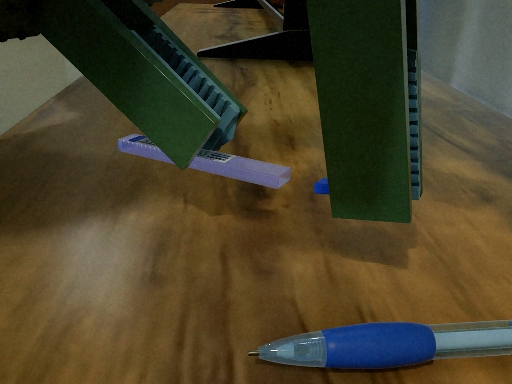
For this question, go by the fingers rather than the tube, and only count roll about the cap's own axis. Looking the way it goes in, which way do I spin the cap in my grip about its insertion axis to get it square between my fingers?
Counterclockwise

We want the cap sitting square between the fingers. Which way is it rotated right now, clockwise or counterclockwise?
Right now it's rotated clockwise, by 10°.

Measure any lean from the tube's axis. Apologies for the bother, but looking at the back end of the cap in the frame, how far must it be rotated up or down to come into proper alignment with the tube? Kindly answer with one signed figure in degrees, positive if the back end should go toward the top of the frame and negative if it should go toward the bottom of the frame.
-9°

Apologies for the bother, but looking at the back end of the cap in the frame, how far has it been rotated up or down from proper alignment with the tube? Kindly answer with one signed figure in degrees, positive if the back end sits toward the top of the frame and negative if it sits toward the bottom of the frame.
+9°
